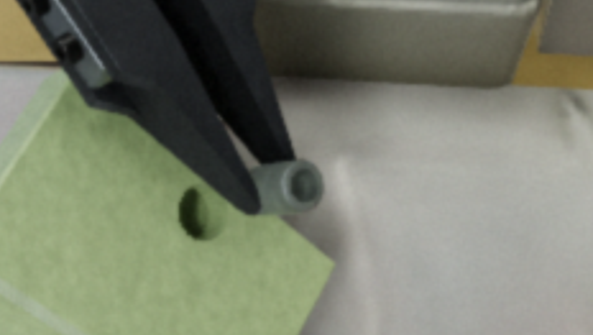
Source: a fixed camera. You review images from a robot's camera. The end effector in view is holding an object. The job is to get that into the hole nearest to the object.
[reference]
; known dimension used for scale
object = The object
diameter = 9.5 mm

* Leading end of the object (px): (259, 190)
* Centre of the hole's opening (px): (203, 212)
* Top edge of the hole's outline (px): (200, 183)
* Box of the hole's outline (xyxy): [178, 183, 228, 241]
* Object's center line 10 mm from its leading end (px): (289, 187)
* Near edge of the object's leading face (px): (237, 193)
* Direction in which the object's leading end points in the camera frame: [-0.47, -0.01, 0.88]
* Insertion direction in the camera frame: [-0.46, 0.00, 0.89]
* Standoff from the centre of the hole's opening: 18.7 mm
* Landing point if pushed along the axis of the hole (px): (211, 196)
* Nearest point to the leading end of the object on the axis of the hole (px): (250, 207)

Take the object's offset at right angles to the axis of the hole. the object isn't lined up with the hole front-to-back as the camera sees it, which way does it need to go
forward, toward the camera

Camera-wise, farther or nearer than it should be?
Farther

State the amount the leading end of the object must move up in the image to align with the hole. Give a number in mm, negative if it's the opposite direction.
-3.1

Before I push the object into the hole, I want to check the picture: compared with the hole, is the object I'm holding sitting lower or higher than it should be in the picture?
higher
